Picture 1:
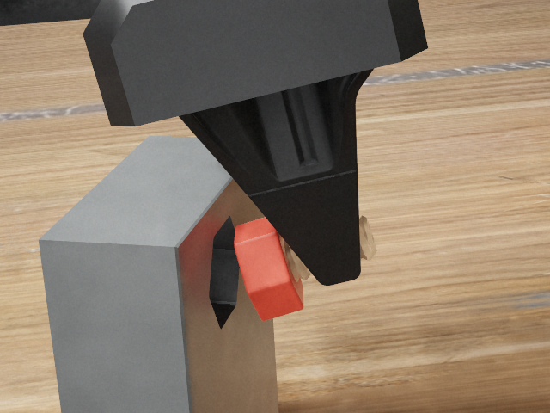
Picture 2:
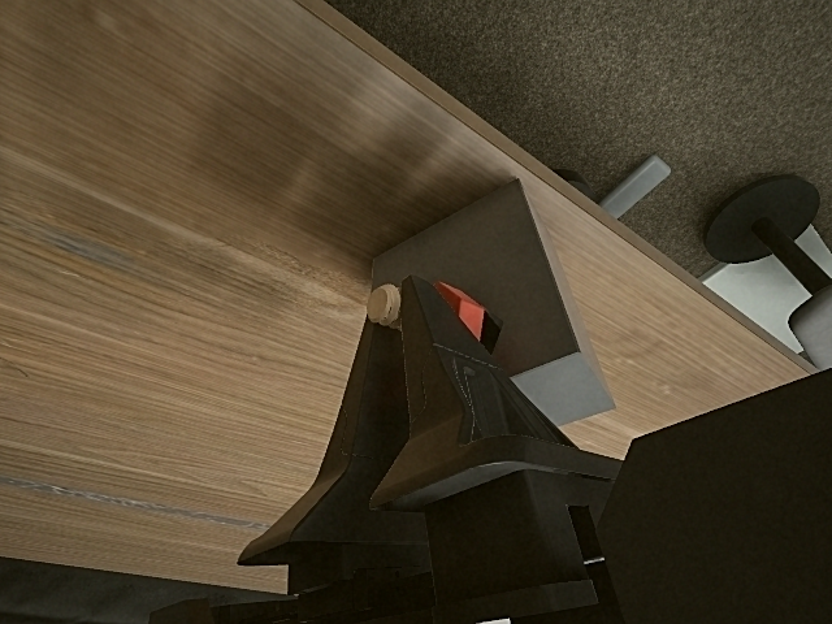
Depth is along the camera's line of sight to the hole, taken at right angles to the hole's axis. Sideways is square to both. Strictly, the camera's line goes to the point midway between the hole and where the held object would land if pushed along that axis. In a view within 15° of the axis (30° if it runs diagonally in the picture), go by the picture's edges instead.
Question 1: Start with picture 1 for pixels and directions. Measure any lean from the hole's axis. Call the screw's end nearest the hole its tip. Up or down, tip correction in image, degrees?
Up 20°
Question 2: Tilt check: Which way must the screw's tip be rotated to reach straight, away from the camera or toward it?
The tip must be rotated 6° away from the camera.
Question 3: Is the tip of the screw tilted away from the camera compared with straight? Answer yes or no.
no
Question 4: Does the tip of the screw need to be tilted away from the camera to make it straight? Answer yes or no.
yes
